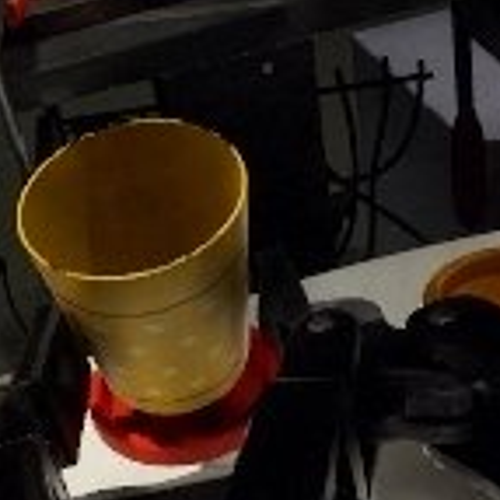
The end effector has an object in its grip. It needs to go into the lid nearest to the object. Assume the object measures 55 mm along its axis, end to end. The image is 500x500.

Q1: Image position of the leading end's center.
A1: (175, 354)

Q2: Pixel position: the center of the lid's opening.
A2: (182, 374)

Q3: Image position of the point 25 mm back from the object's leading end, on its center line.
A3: (157, 290)

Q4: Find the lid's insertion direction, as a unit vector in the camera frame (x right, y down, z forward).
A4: [0.24, 0.80, 0.55]

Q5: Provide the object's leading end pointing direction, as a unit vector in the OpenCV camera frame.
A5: [0.20, 0.63, 0.75]

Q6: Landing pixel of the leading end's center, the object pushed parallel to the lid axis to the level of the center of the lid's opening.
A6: (180, 373)

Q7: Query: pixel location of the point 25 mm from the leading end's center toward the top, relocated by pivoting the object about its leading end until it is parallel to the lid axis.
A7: (152, 272)

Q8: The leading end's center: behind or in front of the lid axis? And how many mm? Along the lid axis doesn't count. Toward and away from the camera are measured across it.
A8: 1 mm behind

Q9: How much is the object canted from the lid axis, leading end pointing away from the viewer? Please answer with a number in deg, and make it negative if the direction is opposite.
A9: 15
